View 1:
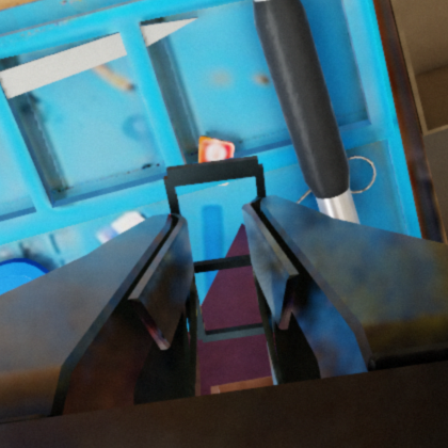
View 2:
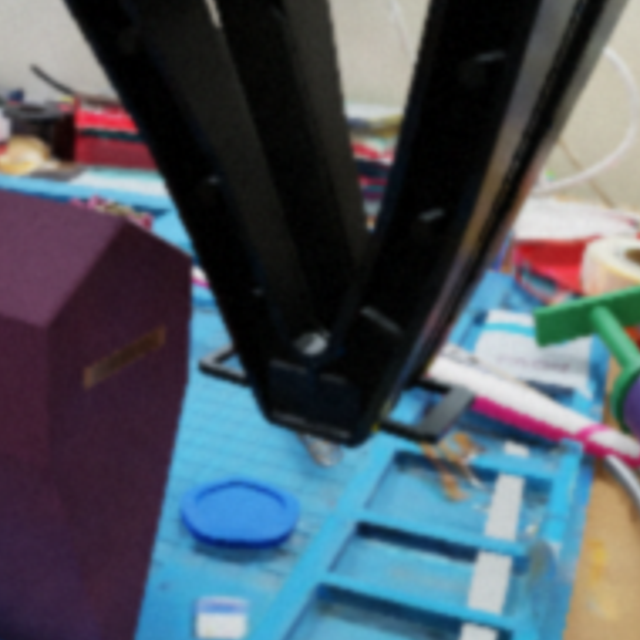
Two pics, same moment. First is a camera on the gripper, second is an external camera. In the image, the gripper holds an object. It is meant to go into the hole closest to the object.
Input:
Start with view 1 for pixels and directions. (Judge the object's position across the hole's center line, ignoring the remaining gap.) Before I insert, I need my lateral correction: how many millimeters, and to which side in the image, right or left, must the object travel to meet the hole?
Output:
2.7 mm, right

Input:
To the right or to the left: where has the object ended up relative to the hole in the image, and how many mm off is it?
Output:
To the left, 2.7 mm

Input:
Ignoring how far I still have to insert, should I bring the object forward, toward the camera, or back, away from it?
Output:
I should bring it back.

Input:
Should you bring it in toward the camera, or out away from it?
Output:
Out away from it

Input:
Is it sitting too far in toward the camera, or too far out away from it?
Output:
Too far in toward the camera
